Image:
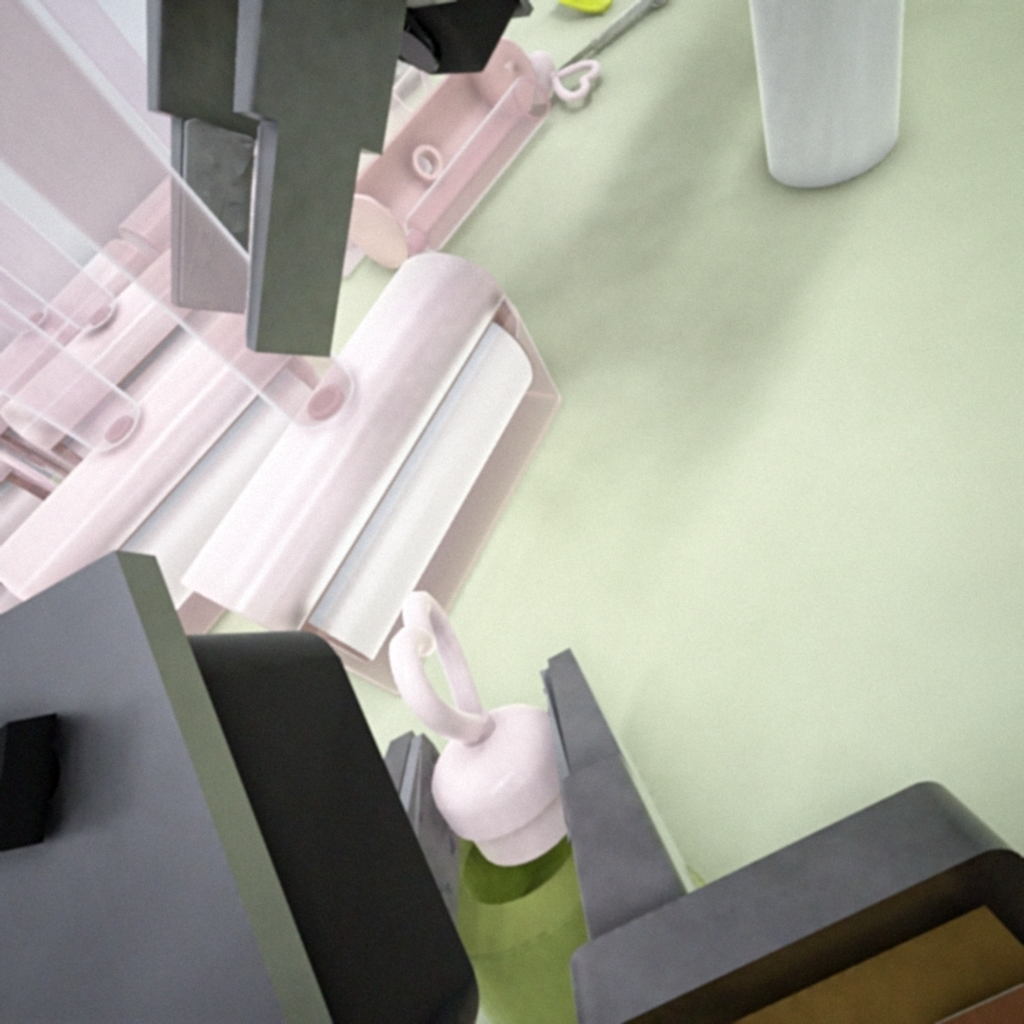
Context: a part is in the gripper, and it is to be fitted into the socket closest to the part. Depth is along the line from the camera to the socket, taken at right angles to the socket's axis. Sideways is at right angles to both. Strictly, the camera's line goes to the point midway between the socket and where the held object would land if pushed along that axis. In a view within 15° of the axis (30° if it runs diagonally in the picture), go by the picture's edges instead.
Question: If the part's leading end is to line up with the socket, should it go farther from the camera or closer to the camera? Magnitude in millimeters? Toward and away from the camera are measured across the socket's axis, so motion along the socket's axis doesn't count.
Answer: farther, 4.3 mm
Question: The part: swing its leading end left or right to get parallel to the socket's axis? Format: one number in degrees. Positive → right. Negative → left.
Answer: 0
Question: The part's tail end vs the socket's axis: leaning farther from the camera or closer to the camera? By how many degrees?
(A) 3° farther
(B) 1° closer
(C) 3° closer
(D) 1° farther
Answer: C
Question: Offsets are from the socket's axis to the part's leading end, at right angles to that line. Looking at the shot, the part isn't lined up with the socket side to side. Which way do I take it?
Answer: Left
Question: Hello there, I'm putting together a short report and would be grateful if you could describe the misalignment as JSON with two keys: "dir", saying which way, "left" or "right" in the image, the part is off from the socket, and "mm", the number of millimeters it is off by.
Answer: {"dir": "right", "mm": 3.4}
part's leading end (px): x=530, y=814
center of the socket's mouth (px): x=522, y=842
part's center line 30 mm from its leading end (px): x=436, y=665
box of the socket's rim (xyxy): [463, 789, 583, 904]
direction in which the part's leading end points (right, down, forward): [0.48, 0.85, 0.22]
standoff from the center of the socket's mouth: 5.8 mm
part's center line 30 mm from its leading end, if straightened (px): x=433, y=663
